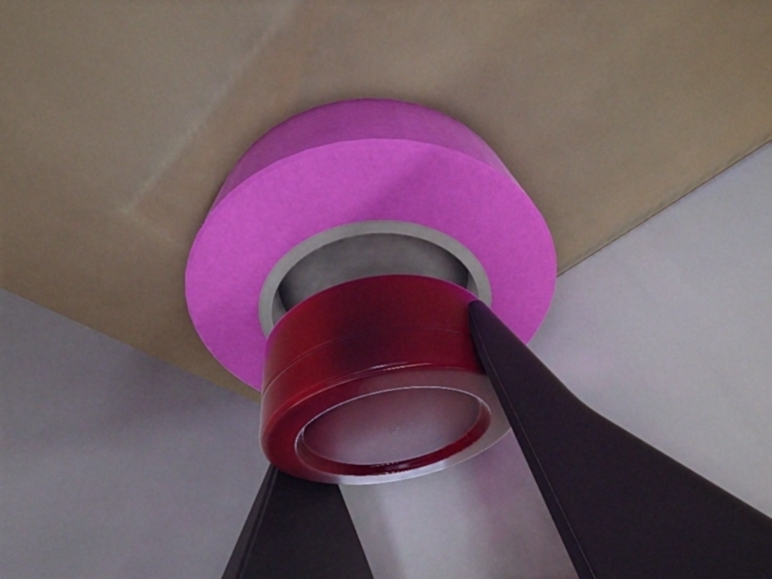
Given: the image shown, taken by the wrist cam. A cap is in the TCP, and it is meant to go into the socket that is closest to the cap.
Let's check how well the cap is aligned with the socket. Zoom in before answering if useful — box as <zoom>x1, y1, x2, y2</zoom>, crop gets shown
<zoom>170, 110, 610, 550</zoom>
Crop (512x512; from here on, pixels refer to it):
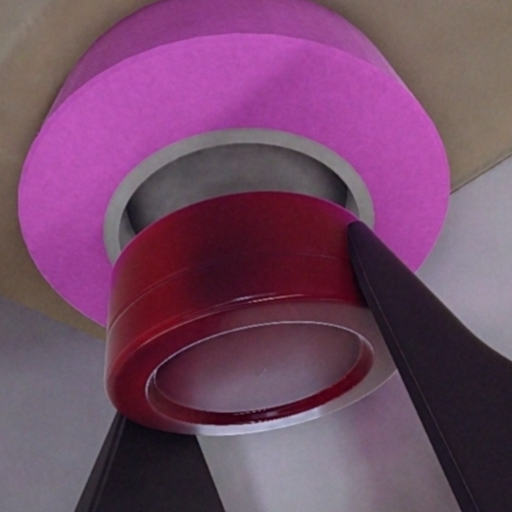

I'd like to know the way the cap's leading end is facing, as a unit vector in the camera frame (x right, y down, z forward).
[-0.15, -0.71, 0.69]

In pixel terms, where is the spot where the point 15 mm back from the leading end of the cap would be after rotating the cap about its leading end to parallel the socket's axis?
(254, 366)

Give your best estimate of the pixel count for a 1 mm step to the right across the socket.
5.2

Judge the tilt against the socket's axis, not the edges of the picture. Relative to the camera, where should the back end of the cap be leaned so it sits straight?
Toward the camera

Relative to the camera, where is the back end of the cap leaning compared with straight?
Away from the camera

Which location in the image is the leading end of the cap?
(246, 285)

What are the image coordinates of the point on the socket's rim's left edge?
(122, 255)

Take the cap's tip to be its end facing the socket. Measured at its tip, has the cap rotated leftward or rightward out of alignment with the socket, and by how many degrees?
Leftward, 3°

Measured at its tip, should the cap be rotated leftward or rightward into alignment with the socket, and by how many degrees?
Rightward, 3°

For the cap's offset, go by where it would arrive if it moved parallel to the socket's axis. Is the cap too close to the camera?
Yes.

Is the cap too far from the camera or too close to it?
Too close to the camera, by 2.1 mm.

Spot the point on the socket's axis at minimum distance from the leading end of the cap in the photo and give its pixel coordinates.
(246, 293)

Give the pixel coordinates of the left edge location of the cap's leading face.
(114, 304)

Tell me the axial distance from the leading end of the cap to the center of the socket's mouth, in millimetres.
11.9 mm

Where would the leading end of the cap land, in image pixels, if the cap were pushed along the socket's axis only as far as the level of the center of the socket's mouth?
(242, 236)

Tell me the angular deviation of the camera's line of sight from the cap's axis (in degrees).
56°

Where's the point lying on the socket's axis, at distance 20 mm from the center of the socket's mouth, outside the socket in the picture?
(249, 333)

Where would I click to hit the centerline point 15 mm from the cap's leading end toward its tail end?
(260, 369)

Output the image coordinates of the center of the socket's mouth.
(241, 244)
